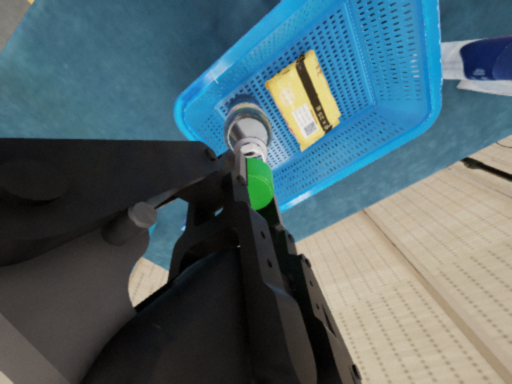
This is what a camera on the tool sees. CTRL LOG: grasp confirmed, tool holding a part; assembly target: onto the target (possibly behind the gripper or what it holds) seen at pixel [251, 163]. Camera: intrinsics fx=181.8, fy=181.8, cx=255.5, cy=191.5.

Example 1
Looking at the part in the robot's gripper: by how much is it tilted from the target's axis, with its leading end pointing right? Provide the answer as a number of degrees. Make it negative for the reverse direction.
6.8
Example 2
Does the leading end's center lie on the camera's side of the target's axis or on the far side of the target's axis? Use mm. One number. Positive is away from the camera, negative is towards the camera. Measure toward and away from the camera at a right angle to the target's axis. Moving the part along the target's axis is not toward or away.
-5.3
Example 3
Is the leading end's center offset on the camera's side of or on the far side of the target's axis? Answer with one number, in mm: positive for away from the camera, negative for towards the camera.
-5.3
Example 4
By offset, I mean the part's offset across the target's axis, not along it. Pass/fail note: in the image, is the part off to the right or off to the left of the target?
Off to the left
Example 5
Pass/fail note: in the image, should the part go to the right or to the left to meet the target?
To the right
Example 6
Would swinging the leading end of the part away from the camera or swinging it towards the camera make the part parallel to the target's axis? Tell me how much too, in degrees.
away, 3.8°
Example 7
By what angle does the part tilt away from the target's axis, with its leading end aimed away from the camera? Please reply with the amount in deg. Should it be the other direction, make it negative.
-3.8
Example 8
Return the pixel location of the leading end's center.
(251, 177)
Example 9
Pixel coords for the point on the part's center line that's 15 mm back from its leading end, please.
(249, 190)
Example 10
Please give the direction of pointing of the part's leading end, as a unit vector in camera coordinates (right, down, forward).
[0.03, -0.62, 0.78]
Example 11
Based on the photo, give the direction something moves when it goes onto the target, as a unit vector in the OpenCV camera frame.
[-0.08, -0.56, 0.83]
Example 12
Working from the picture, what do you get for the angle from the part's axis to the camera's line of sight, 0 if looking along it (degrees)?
34.1°
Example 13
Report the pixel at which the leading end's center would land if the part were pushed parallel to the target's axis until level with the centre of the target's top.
(248, 157)
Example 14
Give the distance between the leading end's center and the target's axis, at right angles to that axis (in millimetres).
5.6 mm
